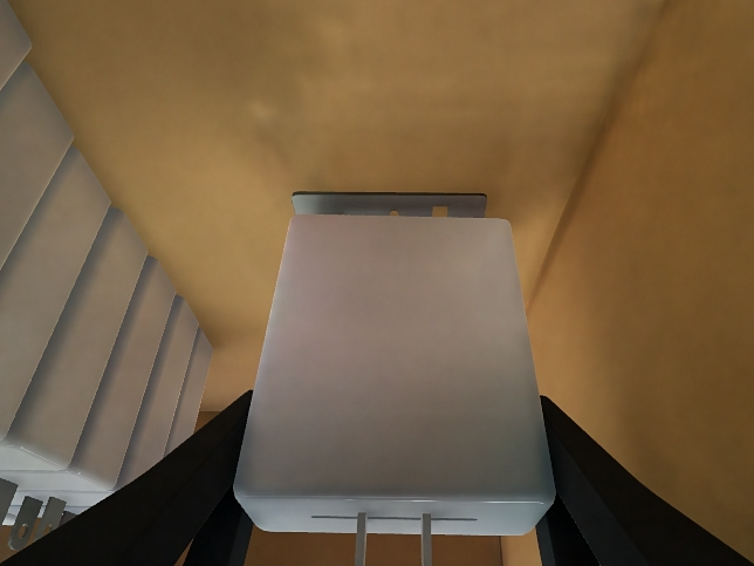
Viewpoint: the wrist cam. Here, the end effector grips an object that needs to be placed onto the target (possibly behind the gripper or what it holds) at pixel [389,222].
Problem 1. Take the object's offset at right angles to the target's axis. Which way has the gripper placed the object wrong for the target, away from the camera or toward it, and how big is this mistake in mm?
Toward the camera, 2.7 mm.

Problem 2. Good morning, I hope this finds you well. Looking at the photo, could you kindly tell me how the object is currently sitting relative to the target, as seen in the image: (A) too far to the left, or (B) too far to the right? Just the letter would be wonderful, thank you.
B

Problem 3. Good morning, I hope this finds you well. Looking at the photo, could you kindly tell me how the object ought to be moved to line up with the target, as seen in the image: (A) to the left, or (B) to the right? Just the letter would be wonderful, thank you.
A

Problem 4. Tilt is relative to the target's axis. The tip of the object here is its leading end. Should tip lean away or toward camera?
toward
